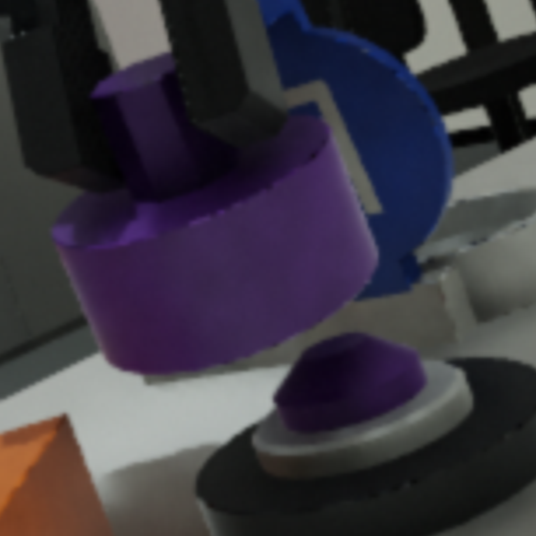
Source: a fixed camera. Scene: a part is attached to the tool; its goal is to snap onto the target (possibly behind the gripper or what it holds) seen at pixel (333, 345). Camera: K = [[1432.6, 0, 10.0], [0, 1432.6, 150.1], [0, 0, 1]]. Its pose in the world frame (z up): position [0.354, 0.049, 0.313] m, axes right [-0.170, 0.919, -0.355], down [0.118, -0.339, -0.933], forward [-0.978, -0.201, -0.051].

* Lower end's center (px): [237, 300]
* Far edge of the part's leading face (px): [223, 254]
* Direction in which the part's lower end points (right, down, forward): [0.39, 0.90, 0.21]

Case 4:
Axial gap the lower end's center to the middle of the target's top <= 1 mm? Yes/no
No
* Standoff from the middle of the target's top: 10.5 mm
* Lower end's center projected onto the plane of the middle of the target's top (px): [265, 374]

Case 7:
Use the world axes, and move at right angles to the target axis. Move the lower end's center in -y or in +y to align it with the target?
+y

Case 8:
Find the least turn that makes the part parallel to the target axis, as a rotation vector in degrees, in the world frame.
[-1, -9, 0]

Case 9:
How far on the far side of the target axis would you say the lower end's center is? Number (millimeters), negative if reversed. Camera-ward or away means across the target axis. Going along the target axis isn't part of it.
-2.9

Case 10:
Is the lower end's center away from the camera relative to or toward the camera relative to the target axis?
Toward

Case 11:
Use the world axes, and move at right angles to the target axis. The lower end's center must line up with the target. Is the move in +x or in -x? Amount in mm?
3.5 mm -x

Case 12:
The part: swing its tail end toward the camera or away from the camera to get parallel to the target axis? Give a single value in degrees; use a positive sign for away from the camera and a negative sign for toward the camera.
9

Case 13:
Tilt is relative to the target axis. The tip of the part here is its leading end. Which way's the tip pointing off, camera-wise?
Away from the camera.

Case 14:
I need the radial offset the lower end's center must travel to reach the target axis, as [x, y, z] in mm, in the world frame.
[-3.5, 9.5, 0.0]

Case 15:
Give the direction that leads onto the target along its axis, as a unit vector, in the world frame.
[0.00, 0.00, -1.00]
